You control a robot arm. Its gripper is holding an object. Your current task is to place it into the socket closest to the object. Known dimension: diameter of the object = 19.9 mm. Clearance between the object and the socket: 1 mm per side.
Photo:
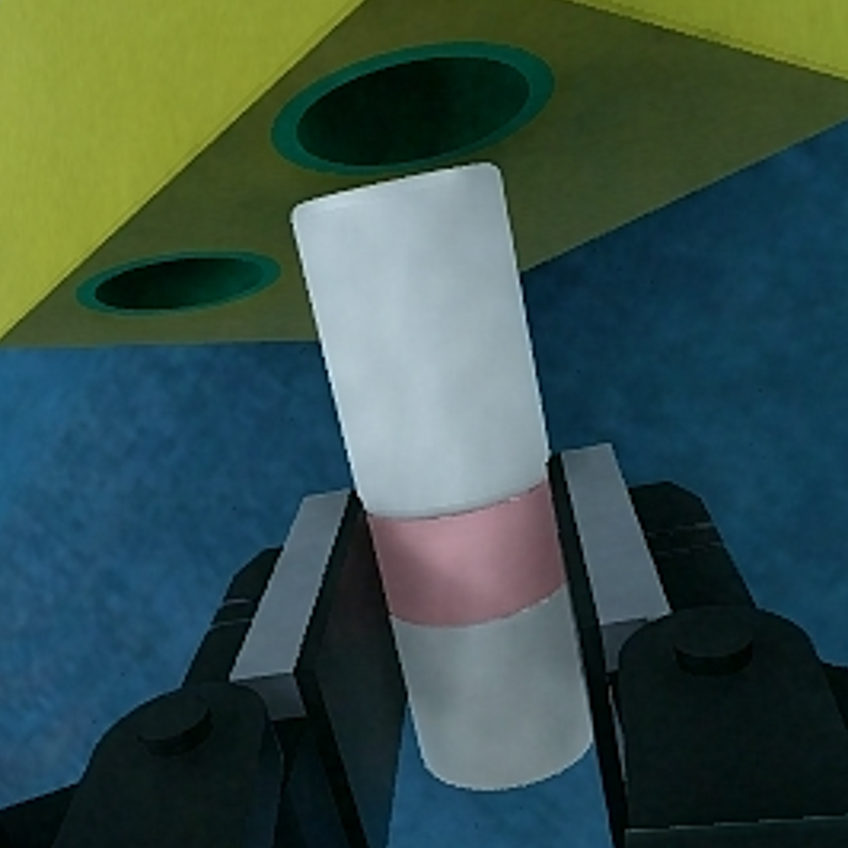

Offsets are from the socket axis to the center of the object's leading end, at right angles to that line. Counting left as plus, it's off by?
3 mm
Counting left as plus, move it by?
-3 mm
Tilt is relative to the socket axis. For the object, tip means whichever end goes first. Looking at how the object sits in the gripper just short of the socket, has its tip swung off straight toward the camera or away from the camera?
Its tip has swung 17° toward the camera.
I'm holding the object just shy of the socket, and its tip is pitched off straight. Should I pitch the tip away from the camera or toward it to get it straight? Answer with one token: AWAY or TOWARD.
AWAY
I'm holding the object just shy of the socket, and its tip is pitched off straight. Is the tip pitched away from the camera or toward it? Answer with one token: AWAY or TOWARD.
TOWARD
